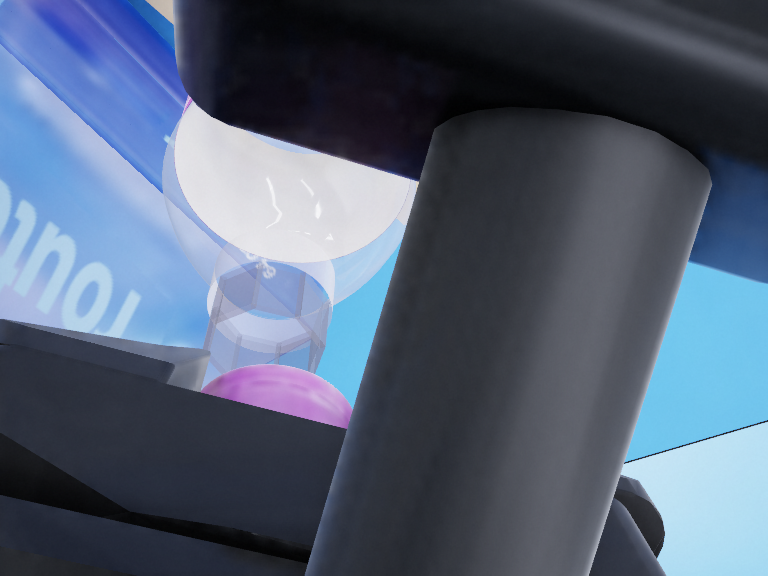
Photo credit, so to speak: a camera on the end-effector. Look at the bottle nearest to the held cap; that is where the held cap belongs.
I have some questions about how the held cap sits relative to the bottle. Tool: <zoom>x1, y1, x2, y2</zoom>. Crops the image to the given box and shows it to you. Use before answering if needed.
<zoom>140, 260, 450, 570</zoom>
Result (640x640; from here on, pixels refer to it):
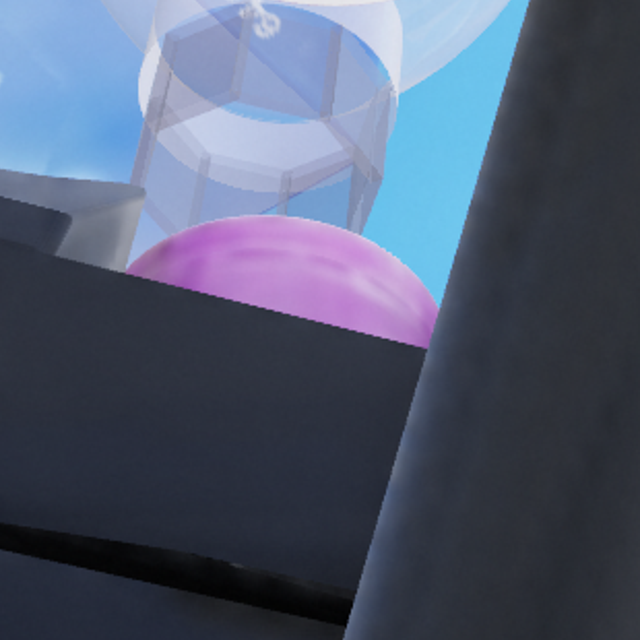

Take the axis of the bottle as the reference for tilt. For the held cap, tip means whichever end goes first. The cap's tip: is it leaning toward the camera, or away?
away

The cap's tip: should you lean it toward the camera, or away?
toward

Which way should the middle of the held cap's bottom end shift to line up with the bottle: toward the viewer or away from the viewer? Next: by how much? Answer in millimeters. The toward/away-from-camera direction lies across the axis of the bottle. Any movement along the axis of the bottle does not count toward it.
Away, 2 mm

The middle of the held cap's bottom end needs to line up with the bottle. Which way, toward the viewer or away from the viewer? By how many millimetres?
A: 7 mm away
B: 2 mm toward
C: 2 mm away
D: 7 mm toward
C

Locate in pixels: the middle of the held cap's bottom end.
(276, 342)

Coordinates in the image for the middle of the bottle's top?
(254, 185)

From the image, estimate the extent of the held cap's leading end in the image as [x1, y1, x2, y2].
[102, 213, 447, 458]

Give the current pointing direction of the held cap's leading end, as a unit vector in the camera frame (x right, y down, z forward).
[0.00, -0.60, 0.80]

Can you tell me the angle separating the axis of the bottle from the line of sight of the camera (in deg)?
46°

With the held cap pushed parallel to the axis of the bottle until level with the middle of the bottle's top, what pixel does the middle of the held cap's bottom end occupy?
(298, 175)
